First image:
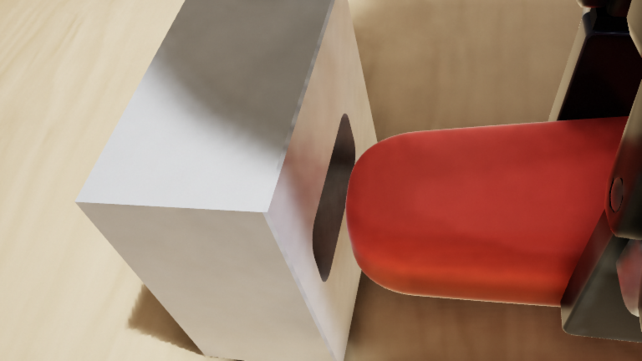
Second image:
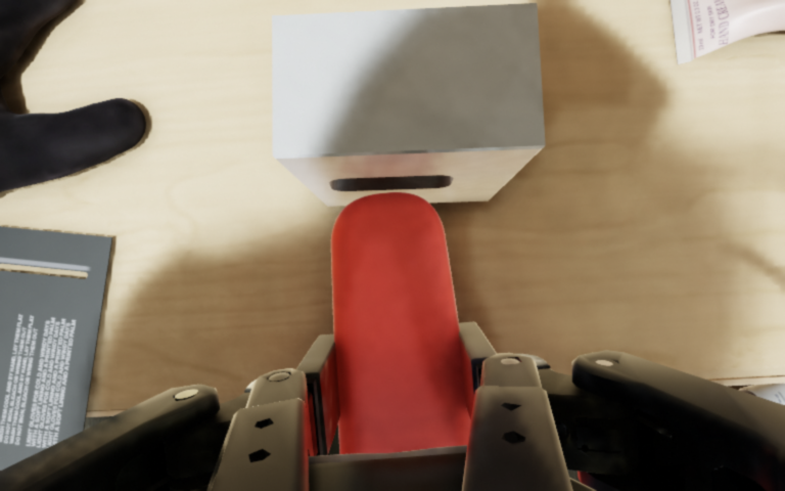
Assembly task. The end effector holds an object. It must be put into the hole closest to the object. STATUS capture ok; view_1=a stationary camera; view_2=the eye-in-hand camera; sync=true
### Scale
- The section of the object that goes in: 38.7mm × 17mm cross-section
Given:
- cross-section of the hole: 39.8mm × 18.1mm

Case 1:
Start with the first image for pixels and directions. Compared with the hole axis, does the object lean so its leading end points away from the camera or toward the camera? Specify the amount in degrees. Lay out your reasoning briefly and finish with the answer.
If it were straight, the object would be seen about 76° from end-on
It's seen about 78° from end-on
Its tail end leans 78 - 76 = 2° away from the camera, so its leading end points toward the camera
Final answer: Toward, 2°
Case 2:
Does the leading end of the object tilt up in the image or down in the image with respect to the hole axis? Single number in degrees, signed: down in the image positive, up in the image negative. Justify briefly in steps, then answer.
Leading end at (350, 208)
50 mm back along its center line: (586, 207)
If it were straight, that would be at (587, 221)
The difference has a component of 13.4 px up in the image
At about 4.86 px/mm, that's 13.4 / 4.86 = 2.8 mm
Its tail end leans asin(2.8 / 50) = 3° that way, so its leading end points down in the image
Final answer: 3
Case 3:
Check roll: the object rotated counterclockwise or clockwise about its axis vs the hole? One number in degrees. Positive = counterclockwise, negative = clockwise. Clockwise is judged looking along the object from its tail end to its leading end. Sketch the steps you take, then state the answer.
Across its leading end, its midline runs from (345, 248) to (355, 172)
Matched to the hole, that would run from (344, 248) to (355, 173)
So it's rolled about 1° counterclockwise
Final answer: 1
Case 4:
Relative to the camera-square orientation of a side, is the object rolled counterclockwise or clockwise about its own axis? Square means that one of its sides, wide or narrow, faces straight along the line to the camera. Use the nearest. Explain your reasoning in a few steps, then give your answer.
Across its leading end, its midline runs from (345, 248) to (355, 172)
Square to the camera, that would run from (350, 255) to (350, 162)
So it's rolled about 35° clockwise
Final answer: Clockwise
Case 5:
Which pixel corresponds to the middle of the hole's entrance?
(335, 193)
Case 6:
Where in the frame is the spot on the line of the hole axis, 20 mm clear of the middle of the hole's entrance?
(423, 197)
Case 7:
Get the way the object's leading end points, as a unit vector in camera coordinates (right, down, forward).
[-0.97, 0.02, 0.25]
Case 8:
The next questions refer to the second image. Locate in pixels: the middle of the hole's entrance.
(390, 183)
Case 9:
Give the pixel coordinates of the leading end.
(383, 196)
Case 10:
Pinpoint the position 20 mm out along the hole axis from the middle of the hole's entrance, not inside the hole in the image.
(392, 245)
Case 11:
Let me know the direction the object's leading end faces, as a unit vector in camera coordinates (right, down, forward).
[-0.10, -0.99, 0.08]
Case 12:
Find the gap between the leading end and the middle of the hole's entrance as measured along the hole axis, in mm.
3.5 mm
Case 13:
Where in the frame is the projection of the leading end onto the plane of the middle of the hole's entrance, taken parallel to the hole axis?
(383, 185)
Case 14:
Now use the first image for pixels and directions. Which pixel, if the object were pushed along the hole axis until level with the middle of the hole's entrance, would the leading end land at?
(335, 208)
